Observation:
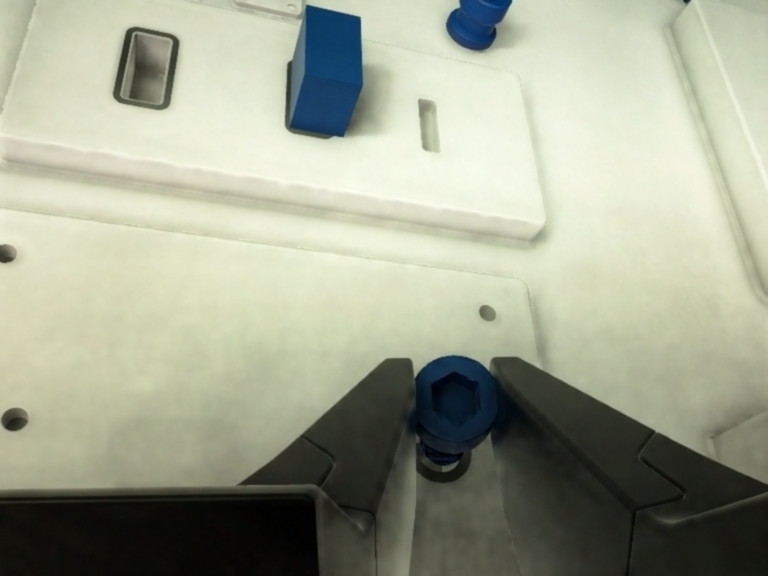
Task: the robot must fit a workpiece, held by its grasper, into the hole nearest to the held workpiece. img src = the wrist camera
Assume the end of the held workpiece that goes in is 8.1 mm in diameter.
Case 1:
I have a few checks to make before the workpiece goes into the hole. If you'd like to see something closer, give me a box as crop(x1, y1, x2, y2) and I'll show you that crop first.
crop(360, 330, 570, 540)
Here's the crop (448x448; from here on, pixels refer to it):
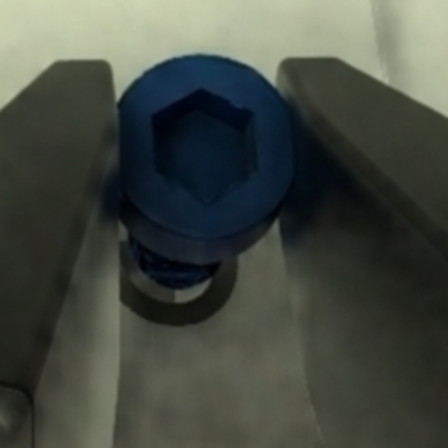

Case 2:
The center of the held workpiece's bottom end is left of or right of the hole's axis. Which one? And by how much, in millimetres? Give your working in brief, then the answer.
Leading end at (177,239), hole at (167,251)
Gap along the axis ≈ 3.5 mm
Pushed straight in, it lands at (162,253)
Its miss has a component of 5.7 px left
Scale that way ≈ 11.27 px/mm
Offset = 5.7 / 11.27 = 0.5 mm
Answer: 0.5 mm left

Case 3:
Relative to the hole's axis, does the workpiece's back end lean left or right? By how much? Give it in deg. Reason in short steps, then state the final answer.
Leading end at (177,239)
20 mm back along its center line: (195,175)
If it were straight, that would be at (277,145)
The difference has a component of 78.9 px left
At about 13.16 px/mm, that's 78.9 / 13.16 = 6.0 mm
Its back end leans asin(6.0 / 20) = 17° that way, so its leading end points right
Answer: 17° left

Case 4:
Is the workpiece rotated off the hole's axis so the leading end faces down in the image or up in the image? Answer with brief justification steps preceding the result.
Leading end at (177,239)
20 mm back along its center line: (195,175)
If it were straight, that would be at (277,145)
The difference has a component of 34.8 px down in the image
At about 13.15 px/mm, that's 34.8 / 13.15 = 2.6 mm
Its back end leans asin(2.6 / 20) = 7° that way, so its leading end points up in the image
Answer: up

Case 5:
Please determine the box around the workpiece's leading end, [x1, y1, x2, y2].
[127, 190, 227, 289]

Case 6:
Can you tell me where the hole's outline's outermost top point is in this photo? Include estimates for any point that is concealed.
(165,201)

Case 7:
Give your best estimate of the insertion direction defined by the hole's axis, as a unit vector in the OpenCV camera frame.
[-0.29, 0.51, 0.81]

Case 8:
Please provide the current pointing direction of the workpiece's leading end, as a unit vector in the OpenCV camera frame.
[0.01, 0.41, 0.91]
